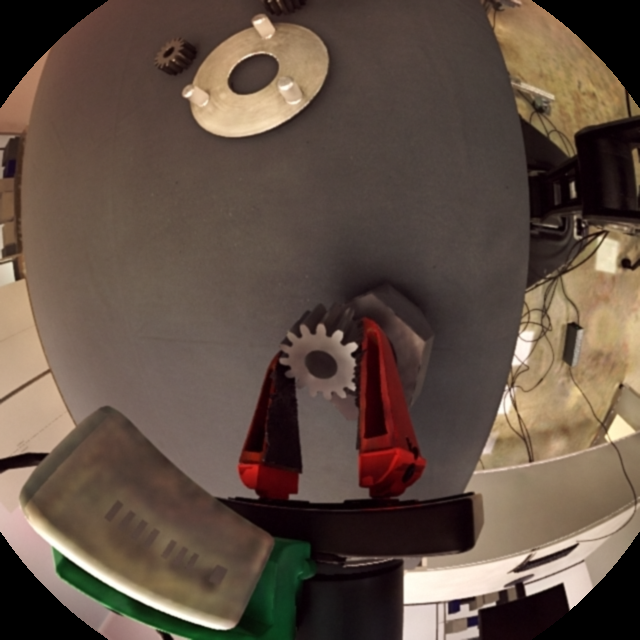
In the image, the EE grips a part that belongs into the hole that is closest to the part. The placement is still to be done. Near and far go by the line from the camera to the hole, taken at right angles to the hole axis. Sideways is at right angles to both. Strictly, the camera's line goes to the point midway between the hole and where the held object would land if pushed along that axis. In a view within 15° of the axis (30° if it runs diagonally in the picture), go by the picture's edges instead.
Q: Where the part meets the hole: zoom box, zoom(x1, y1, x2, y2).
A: zoom(240, 170, 450, 380)
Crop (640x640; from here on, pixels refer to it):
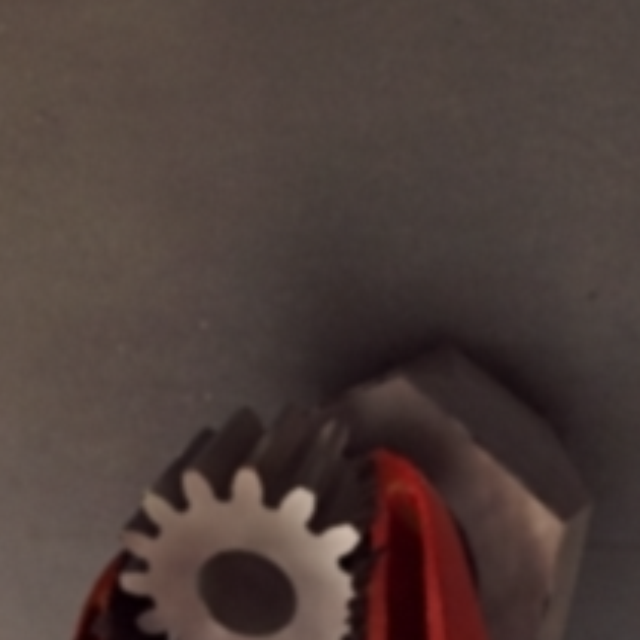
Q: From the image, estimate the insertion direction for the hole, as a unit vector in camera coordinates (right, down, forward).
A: [0.54, -0.05, 0.84]
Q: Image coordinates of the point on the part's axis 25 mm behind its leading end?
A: (246, 593)
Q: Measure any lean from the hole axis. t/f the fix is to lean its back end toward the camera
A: false
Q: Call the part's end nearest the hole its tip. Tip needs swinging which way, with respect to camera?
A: Toward the camera.
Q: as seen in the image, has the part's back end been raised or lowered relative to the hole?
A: it's been lowered.
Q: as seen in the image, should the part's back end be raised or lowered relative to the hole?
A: it should be raised.
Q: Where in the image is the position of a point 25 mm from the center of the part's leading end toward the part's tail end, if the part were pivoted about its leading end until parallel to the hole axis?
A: (206, 534)
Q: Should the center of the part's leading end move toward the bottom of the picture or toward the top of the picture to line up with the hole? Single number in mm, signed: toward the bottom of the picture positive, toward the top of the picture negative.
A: +16.2
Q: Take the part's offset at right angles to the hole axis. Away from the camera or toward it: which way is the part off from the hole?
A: away
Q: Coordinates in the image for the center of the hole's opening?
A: (365, 583)
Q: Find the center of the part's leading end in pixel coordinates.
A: (288, 515)
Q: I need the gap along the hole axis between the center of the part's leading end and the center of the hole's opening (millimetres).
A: 11.8 mm
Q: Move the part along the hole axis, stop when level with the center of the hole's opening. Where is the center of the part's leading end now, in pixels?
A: (318, 507)
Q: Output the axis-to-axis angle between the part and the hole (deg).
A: 25°
